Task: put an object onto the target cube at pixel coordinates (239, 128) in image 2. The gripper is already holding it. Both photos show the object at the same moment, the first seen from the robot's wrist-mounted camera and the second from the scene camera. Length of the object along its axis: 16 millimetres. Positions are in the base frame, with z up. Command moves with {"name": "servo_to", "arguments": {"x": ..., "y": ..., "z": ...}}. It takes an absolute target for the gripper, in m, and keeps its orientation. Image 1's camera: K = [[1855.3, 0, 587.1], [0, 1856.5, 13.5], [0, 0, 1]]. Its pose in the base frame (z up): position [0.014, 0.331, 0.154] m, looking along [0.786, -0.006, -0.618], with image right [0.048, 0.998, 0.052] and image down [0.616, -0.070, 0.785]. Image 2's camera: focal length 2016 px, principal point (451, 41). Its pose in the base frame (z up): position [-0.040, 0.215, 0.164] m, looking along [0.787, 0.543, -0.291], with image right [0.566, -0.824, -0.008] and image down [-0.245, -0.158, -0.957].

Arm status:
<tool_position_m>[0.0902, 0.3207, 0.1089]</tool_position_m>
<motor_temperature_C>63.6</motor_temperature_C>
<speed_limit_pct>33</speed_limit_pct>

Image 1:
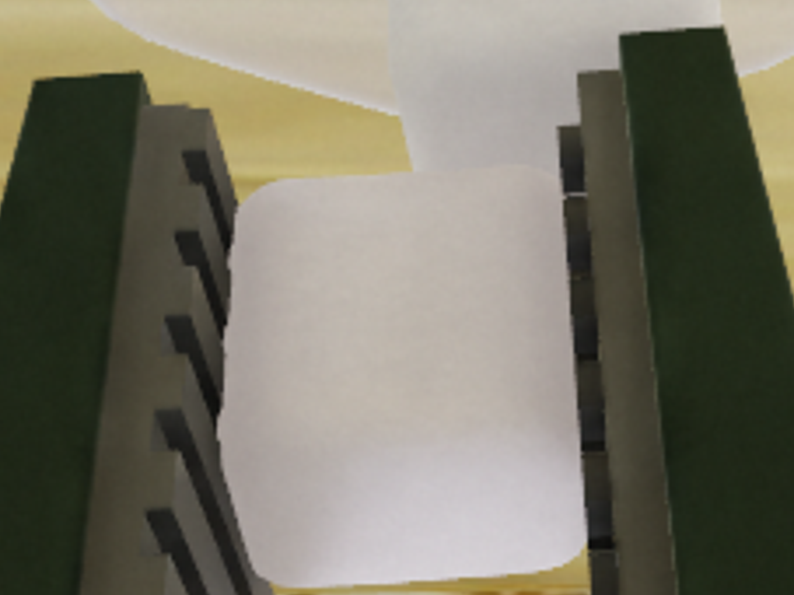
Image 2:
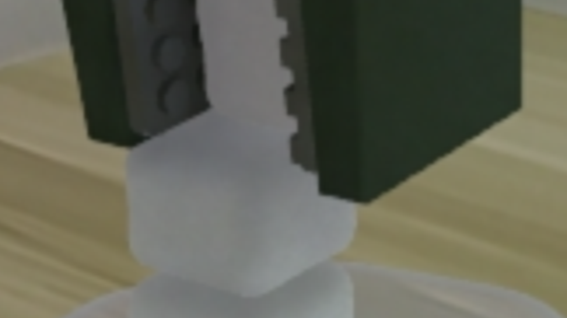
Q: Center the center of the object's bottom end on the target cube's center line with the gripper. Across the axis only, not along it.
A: {"name": "servo_to", "arguments": {"x": 0.0892, "y": 0.3284, "z": 0.1089}}
